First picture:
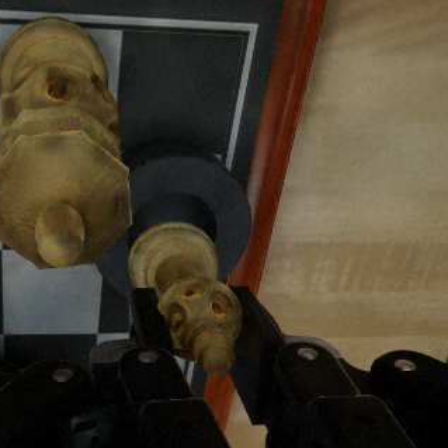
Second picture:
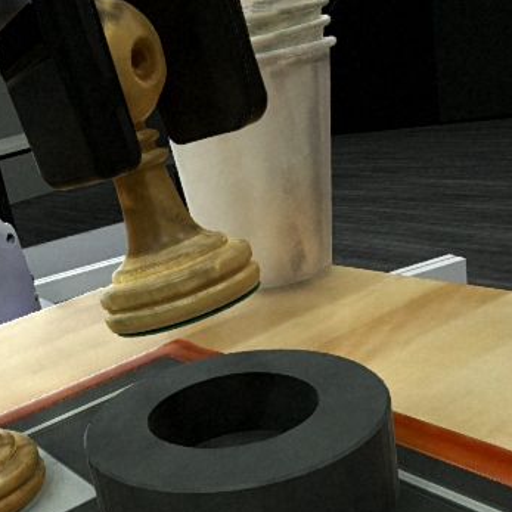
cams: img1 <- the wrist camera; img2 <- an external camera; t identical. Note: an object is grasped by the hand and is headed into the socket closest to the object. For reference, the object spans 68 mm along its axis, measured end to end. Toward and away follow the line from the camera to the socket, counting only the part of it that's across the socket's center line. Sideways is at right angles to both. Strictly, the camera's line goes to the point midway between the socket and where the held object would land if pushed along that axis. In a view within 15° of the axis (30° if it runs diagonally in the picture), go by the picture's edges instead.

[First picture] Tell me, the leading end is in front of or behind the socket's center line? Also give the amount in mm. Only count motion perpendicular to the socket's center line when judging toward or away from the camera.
in front, 3.5 mm
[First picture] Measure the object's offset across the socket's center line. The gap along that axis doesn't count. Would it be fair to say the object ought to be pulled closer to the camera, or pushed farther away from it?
pushed
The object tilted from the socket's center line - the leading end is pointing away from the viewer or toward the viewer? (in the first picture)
away
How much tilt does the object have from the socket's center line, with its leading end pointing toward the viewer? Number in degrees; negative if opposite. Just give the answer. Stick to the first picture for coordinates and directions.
-10
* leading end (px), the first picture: (171, 262)
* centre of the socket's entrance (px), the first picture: (171, 235)
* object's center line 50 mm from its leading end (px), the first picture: (203, 331)
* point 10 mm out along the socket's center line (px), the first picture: (178, 248)
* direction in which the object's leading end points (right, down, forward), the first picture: [-0.04, -0.38, 0.92]
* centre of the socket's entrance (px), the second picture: (231, 407)
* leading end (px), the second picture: (185, 307)
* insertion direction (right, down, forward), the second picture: [0.20, 0.91, 0.36]
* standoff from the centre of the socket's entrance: 22.2 mm
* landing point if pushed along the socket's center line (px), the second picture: (206, 416)
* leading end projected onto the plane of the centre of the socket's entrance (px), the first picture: (157, 232)
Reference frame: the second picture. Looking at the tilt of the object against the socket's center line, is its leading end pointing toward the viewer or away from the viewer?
toward
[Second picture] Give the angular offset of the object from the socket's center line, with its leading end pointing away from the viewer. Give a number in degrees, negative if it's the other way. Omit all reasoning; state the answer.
-5
